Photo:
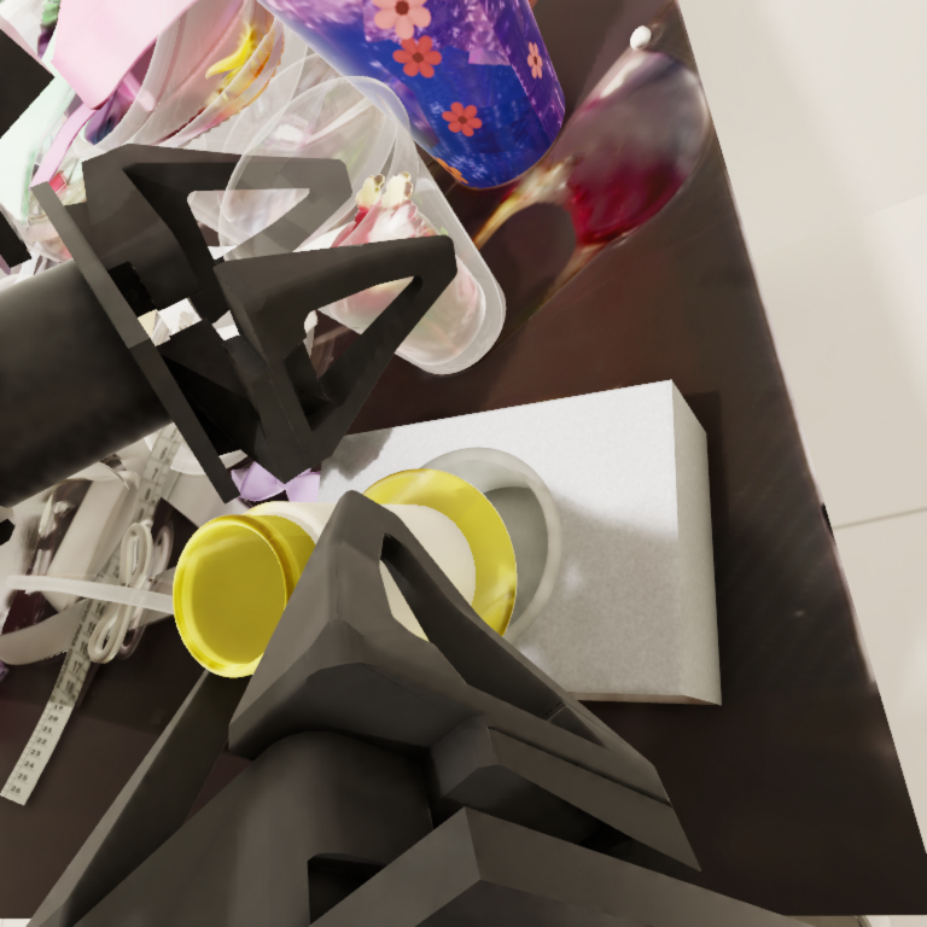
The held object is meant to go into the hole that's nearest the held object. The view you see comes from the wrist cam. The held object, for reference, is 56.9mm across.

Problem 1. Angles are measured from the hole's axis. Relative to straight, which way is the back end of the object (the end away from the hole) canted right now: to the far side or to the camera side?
Camera side
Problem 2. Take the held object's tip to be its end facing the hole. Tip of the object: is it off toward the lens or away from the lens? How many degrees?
Away from the lens, 7°
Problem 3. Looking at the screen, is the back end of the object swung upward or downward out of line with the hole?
downward
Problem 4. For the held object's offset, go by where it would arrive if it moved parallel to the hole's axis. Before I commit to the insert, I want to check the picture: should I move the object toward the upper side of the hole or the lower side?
Move it toward the upper side in the picture.
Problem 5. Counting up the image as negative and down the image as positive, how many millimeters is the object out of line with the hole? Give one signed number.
+10.6 mm
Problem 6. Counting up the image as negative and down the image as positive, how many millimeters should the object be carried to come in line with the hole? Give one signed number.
-10.6 mm
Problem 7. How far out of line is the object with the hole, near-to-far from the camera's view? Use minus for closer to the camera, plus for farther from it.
-8.6 mm
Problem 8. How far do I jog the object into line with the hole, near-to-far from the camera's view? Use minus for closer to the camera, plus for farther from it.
+8.6 mm
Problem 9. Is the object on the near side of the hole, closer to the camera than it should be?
Yes
